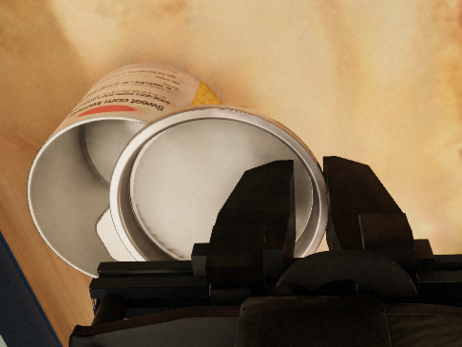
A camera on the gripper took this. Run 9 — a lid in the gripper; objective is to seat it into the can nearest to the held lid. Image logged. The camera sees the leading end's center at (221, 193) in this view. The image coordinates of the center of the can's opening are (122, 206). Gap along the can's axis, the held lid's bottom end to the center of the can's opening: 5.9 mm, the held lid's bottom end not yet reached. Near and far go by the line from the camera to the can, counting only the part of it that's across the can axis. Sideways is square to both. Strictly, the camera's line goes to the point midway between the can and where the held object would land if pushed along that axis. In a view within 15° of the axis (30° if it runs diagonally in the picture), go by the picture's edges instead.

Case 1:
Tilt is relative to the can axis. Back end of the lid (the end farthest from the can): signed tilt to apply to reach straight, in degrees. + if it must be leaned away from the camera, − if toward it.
-1.6°

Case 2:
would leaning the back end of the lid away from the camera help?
no

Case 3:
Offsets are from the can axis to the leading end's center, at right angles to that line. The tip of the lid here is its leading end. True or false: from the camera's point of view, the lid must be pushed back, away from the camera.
True

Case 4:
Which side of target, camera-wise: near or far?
Near.
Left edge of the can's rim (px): (32, 174)
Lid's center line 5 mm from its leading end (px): (219, 202)
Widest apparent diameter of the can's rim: 188 px
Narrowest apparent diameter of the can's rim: 158 px
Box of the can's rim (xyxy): [30, 119, 215, 283]
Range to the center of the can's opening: 20.9 cm
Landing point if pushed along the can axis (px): (223, 184)
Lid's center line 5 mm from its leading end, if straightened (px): (219, 202)
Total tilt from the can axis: 1.8 deg
